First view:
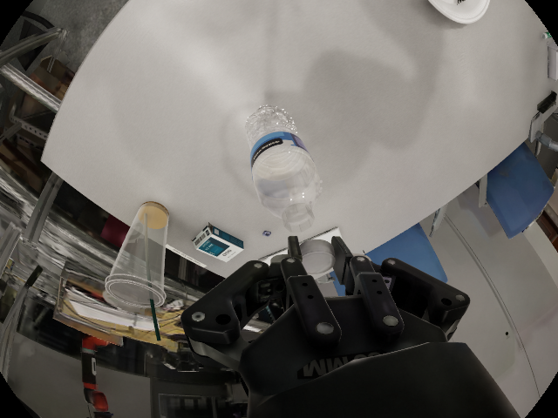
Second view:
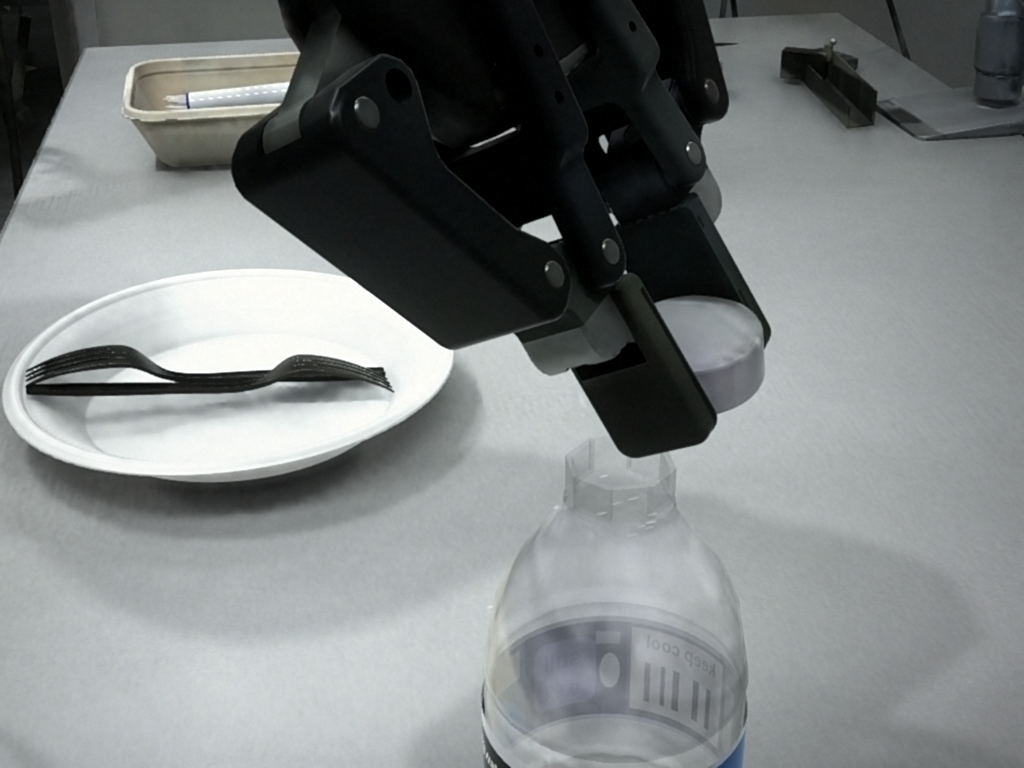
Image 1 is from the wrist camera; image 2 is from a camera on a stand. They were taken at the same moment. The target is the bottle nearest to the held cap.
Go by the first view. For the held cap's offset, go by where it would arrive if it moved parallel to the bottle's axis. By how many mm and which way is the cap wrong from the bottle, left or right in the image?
4.0 mm right
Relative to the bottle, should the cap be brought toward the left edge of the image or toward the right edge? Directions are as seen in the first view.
It should be brought toward the left edge.
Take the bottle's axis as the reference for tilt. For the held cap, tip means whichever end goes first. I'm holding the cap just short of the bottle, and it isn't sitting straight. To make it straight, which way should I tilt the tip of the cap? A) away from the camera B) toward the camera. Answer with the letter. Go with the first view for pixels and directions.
B
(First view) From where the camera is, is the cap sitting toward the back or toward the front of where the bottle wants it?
back
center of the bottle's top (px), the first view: x=299, y=222
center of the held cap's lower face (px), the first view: x=314, y=251
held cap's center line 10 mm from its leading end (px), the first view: x=315, y=261
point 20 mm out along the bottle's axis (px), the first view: x=306, y=243
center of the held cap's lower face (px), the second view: x=694, y=378
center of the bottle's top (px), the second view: x=620, y=461
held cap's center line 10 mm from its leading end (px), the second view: x=691, y=338
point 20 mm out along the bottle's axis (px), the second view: x=622, y=379
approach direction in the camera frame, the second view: [0.01, 0.89, 0.46]
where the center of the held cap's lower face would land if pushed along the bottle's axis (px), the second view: x=690, y=457
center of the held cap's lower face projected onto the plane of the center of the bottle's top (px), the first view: x=308, y=232
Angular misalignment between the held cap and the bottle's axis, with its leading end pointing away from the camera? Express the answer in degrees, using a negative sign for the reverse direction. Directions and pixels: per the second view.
8
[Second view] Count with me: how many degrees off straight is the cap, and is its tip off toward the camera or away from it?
8 degrees, away from the camera.
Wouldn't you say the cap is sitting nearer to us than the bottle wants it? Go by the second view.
No
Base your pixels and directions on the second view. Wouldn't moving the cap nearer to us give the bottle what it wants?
Yes
